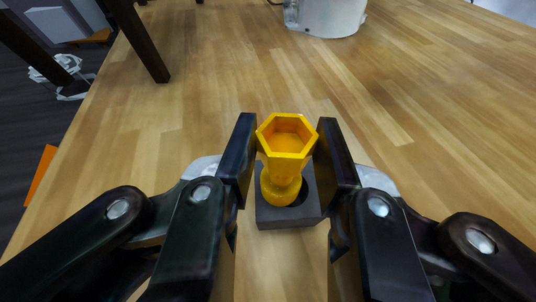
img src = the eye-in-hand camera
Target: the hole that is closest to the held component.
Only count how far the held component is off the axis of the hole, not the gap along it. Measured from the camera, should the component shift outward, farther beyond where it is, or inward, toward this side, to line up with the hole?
Outward
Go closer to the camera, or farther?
Farther.
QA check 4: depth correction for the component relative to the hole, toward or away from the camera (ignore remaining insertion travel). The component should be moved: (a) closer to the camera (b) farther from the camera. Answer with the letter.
b
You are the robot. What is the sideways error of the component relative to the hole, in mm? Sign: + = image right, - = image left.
-7.2 mm
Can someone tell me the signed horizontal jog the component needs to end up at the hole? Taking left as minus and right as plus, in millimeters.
+7.2 mm
